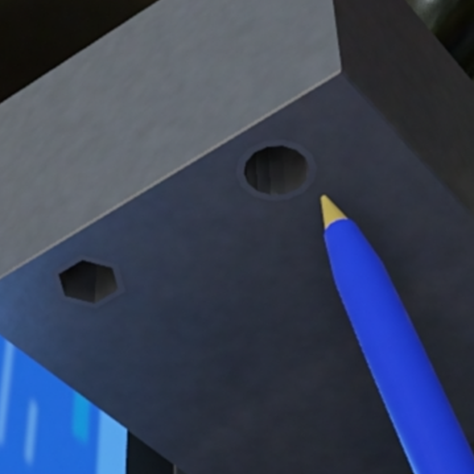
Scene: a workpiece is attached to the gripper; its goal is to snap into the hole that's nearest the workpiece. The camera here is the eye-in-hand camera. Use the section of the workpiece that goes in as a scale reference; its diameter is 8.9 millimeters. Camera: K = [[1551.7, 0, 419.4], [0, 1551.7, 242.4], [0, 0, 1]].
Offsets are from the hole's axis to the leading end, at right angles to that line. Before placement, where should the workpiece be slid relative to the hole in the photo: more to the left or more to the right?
It should be slid more to the left.
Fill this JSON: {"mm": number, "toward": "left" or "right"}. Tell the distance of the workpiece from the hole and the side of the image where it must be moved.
{"mm": 8.0, "toward": "left"}
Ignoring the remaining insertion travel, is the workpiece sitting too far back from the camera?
No.
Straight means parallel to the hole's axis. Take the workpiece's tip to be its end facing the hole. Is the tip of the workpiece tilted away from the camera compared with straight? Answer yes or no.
yes
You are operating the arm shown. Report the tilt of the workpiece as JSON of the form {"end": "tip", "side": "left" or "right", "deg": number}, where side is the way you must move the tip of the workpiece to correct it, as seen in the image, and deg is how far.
{"end": "tip", "side": "right", "deg": 11}
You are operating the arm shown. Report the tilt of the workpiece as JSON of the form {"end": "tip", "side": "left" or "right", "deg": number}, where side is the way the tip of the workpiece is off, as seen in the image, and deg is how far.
{"end": "tip", "side": "left", "deg": 11}
